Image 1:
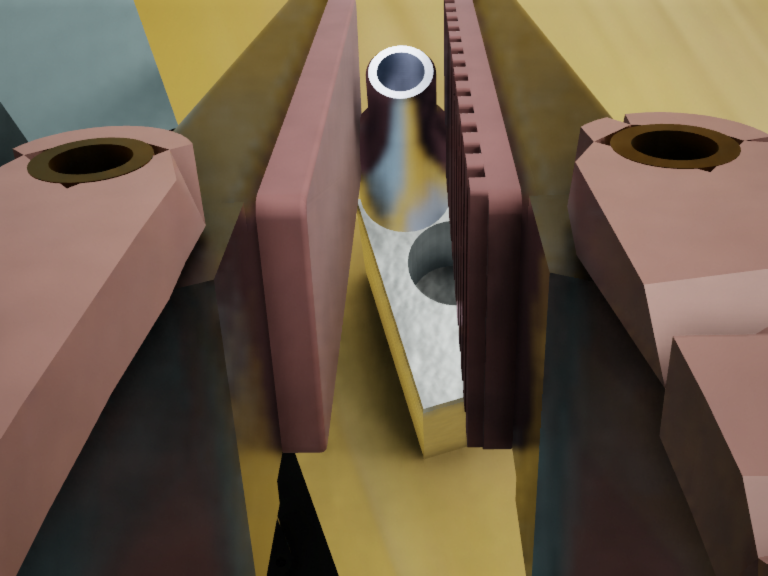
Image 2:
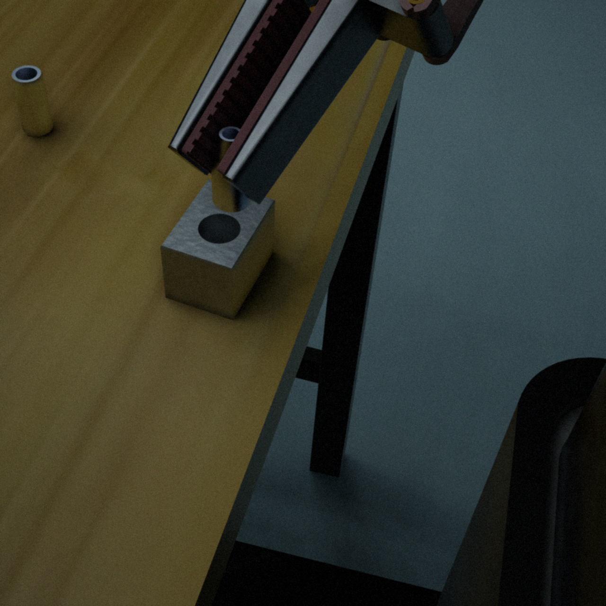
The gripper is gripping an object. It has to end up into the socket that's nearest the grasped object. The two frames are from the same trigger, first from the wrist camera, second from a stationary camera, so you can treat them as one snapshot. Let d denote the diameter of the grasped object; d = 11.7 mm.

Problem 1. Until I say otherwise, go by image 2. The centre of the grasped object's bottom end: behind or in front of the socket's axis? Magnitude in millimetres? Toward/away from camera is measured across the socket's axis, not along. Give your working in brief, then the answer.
Image 2: lower end at [231, 199], socket at [219, 228]
Image 1: lower end at [405, 193], socket at [455, 262]
Let g be the gap along the axis, d the offset away from image 2's camera, and s the offset to the right in image 2
s ≈ 4.1 mm
In image 2 it looks 8.5 mm out along the axis: 0.71 g + 0.7 d - 0.01 s = 8.5
In image 1 it looks 8.5 mm out along the axis: 0.45 g - 0.62 d - 0.64 s = 8.5
Solving: g = 17.3 mm, d = -5.4 mm
Answer: 5.4 mm in front

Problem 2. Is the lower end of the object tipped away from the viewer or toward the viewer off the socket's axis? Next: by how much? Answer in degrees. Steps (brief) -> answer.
Lower end at [231, 199]
20 mm back along its center line: [231, 147]
If it were straight, that would be at [230, 148]
The difference has a component of 0.5 px away from the viewer
At about 2.25 px/mm, that's 0.5 / 2.25 = 0.2 mm
Its top leans asin(0.2 / 20) = 1° that way, so its lower end points toward the viewer
Answer: 1° toward

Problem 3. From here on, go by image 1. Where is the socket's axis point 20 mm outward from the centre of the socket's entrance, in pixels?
[458, 190]

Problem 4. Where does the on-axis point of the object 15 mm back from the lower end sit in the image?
[403, 126]

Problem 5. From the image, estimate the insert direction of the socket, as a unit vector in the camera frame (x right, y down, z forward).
[0.05, 0.42, 0.90]

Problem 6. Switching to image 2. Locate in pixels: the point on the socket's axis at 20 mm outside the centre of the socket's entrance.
[217, 181]

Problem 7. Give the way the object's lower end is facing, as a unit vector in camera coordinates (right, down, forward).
[-0.05, 0.66, 0.75]

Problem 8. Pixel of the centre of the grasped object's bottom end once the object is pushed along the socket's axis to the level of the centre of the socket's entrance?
[232, 240]

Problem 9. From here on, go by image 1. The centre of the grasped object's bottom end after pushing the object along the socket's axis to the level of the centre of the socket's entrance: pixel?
[408, 254]

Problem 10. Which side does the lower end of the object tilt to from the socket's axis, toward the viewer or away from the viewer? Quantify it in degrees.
1° away
